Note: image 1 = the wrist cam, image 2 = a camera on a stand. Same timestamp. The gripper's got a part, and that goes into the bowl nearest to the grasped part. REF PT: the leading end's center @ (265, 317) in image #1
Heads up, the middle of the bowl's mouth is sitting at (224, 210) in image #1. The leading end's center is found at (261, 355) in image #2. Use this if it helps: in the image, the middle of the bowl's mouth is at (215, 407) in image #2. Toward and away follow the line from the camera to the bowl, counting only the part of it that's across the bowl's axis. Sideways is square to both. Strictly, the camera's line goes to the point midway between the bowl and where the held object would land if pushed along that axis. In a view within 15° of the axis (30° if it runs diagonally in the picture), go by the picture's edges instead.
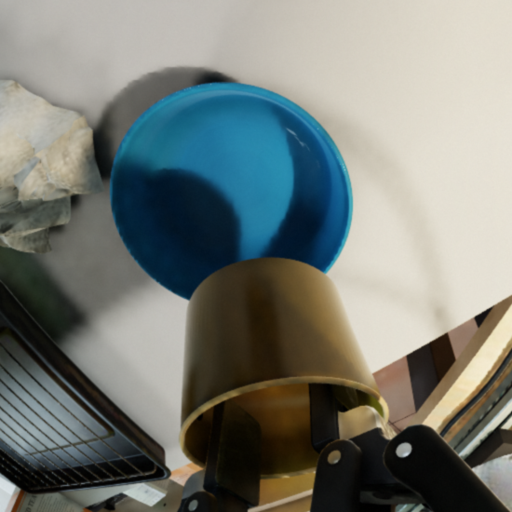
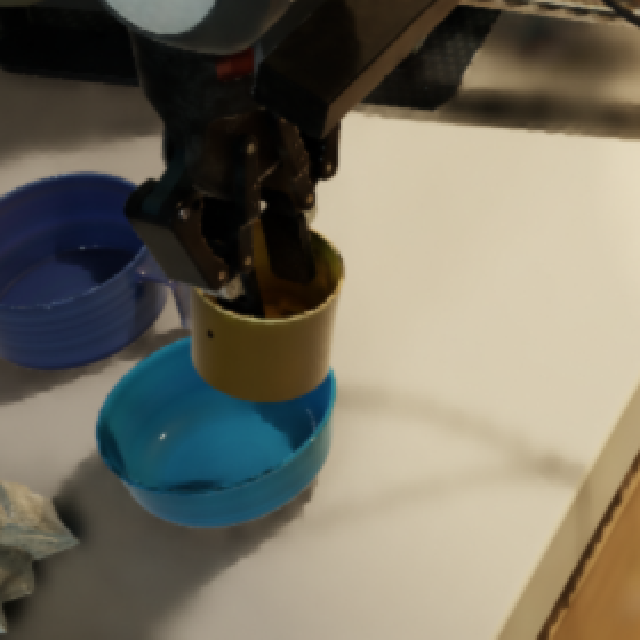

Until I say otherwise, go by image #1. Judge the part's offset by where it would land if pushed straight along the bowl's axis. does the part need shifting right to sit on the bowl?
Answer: no

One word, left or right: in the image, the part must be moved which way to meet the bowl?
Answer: left

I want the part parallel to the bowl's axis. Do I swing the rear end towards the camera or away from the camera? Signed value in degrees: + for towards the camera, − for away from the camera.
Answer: 4

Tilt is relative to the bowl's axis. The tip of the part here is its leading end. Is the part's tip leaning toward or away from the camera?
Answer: It's leaning toward the camera.

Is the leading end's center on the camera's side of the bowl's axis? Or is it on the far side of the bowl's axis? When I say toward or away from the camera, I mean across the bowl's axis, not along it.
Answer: far side

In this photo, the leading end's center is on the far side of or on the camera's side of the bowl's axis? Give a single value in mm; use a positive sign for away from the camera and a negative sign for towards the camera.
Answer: 20.1
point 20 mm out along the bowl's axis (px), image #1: (214, 229)
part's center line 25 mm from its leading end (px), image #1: (272, 366)
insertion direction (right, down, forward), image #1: [0.02, -0.61, 0.79]
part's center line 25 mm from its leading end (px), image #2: (263, 316)
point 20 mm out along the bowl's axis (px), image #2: (205, 376)
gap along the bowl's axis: 41.2 mm
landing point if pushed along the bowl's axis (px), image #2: (281, 420)
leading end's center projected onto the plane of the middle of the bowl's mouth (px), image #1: (275, 265)

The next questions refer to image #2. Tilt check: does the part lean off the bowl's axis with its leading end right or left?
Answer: left

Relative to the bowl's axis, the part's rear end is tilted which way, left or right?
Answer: right
